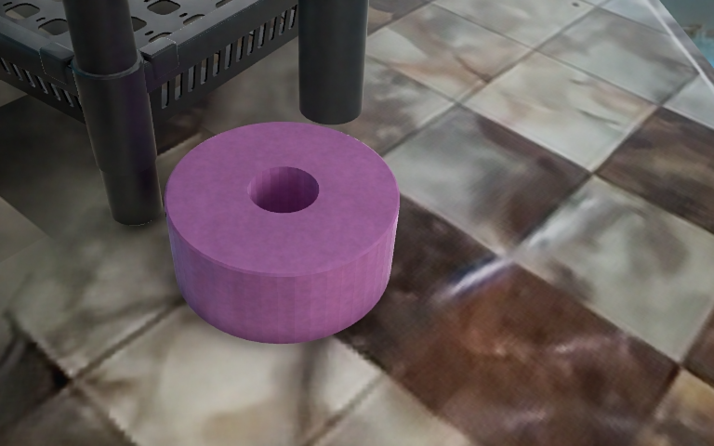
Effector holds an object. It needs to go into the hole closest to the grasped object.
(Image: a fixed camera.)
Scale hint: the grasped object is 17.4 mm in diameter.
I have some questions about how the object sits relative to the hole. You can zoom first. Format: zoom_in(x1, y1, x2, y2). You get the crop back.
zoom_in(160, 0, 540, 380)
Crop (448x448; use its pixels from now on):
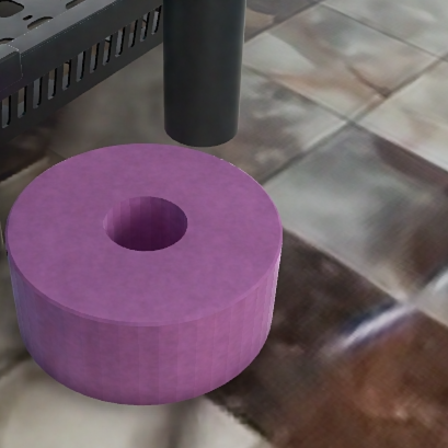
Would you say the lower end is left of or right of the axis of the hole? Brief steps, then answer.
Lower end at (201,125), hole at (145,222)
Gap along the axis ≈ 33.6 mm
Pushed straight in, it lands at (196,232)
Its miss has a component of 50.9 px right
Scale that way ≈ 3.82 px/mm
Offset = 50.9 / 3.82 = 13.3 mm
=> Right
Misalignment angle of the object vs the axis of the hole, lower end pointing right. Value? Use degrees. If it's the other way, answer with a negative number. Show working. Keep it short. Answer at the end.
Lower end at (201,125)
20 mm back along its center line: (203,49)
If it were straight, that would be at (204,49)
The difference has a component of 1.3 px left
At about 4.56 px/mm, that's 1.3 / 4.56 = 0.3 mm
Its top leans asin(0.3 / 20) = 1° that way, so its lower end points right
=> 1
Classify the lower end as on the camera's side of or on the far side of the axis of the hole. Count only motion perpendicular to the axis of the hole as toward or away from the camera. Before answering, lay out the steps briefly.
Lower end at (201,125), hole at (145,222)
Gap along the axis ≈ 33.6 mm
Pushed straight in, it lands at (196,232)
Its miss has a component of 8.8 px towards the camera
Scale that way ≈ 2.51 px/mm
Offset = 8.8 / 2.51 = 3.5 mm
=> Camera's side
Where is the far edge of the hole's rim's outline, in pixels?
(147,196)
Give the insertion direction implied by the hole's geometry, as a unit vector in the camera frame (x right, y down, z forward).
[-0.06, 0.72, 0.69]
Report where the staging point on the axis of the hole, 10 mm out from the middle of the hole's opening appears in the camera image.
(145,193)
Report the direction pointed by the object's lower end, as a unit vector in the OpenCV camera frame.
[-0.05, 0.73, 0.68]
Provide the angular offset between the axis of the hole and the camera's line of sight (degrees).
49°
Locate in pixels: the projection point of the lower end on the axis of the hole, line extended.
(144,115)
